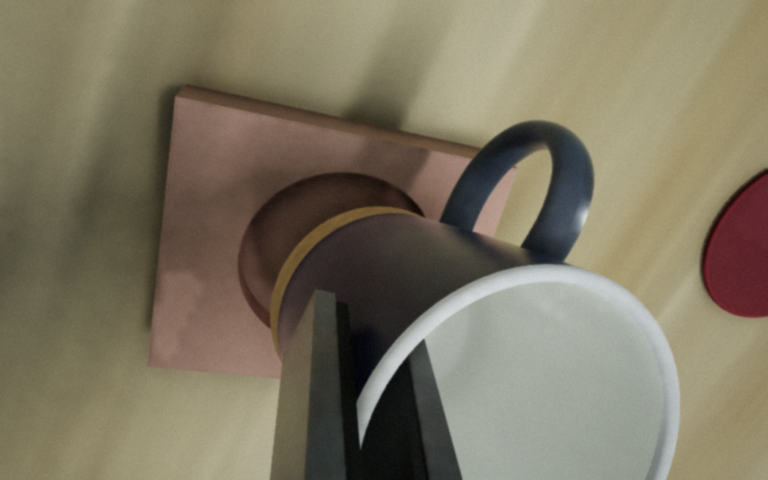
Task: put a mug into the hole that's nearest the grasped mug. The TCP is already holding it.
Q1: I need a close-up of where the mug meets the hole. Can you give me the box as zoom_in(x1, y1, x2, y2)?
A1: zoom_in(150, 30, 600, 480)
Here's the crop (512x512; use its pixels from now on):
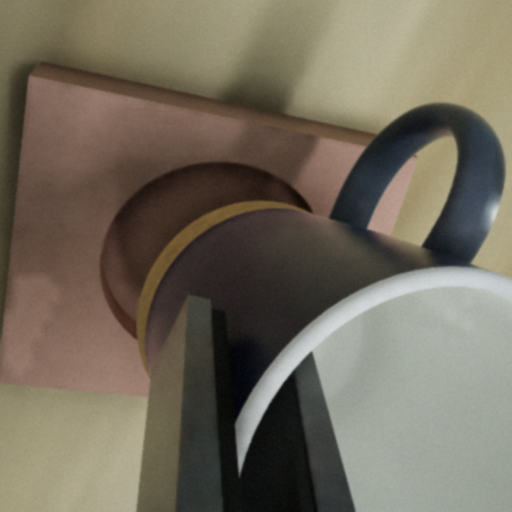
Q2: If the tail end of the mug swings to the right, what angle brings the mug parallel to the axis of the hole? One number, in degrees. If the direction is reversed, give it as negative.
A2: -12
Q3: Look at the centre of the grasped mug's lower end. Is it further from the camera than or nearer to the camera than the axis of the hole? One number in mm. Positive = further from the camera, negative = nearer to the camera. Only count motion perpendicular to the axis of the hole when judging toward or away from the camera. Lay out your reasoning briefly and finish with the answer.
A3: Leading end at (255, 317), hole at (216, 269)
Gap along the axis ≈ 20.0 mm
Pushed straight in, it lands at (247, 287)
Its miss has a component of 24.8 px further from the camera
Scale that way ≈ 2.49 px/mm
Offset = 24.8 / 2.49 = 10.0 mm
Answer: +10.0
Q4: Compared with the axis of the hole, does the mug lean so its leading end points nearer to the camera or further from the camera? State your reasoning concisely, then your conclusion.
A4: Leading end at (255, 317)
50 mm back along its center line: (316, 375)
If it were straight, that would be at (285, 422)
The difference has a component of 32.3 px nearer to the camera
At about 3.07 px/mm, that's 32.3 / 3.07 = 10.5 mm
Its tail end leans asin(10.5 / 50) = 12° that way, so its leading end points further from the camera
Answer: Further
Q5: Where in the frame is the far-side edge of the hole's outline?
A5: (238, 358)
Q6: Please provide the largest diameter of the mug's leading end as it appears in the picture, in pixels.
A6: 237 px
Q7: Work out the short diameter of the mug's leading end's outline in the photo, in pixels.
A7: 214 px
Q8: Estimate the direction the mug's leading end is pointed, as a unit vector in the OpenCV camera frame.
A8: [-0.32, -0.17, 0.93]
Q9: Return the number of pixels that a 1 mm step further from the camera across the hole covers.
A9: 2.5
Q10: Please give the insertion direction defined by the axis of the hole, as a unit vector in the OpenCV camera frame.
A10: [-0.17, -0.42, 0.89]
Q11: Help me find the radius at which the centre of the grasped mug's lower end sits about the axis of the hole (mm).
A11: 13.5 mm
